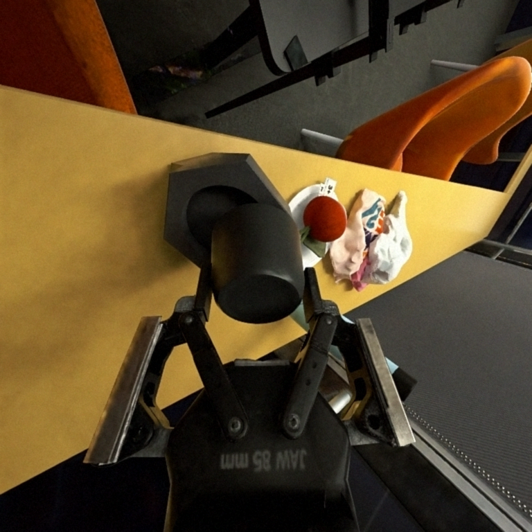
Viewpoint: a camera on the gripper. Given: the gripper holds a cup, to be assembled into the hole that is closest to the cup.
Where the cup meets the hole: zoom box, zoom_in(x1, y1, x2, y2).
zoom_in(160, 120, 430, 390)
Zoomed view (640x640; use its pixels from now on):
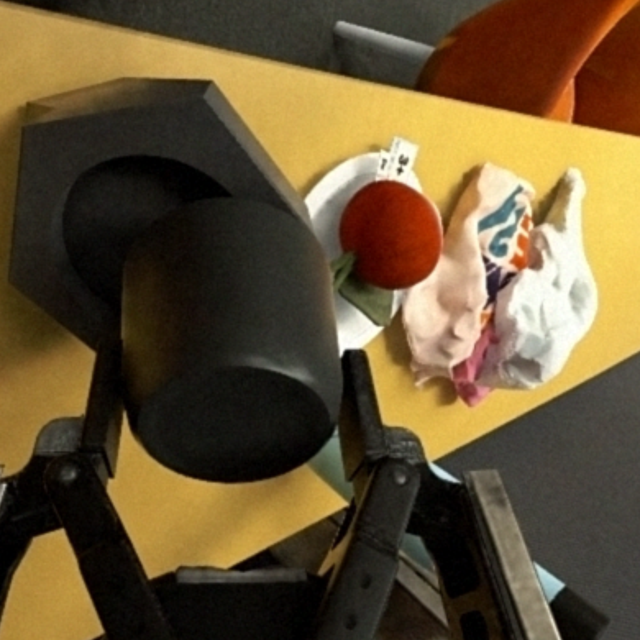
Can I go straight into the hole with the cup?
Not yet. Tilt the cup's back end 5° to the left and 6° nearer to the camera, pivoting on its leading end. Shift the cup 30 mm to the left and 1 mm nearer to the camera. Then slide it straight in.
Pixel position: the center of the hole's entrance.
(156, 260)
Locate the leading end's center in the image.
(228, 291)
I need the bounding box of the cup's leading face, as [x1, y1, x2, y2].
[123, 196, 330, 363]
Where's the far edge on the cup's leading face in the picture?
(206, 363)
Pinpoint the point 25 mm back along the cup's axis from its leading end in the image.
(229, 332)
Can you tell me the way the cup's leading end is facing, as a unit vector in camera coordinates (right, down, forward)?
[-0.05, -0.67, 0.74]
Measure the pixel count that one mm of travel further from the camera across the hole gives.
2.3
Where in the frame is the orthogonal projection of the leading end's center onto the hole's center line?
(152, 269)
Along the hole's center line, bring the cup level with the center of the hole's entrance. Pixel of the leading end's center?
(229, 281)
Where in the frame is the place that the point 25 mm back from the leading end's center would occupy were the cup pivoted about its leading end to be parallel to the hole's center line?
(225, 326)
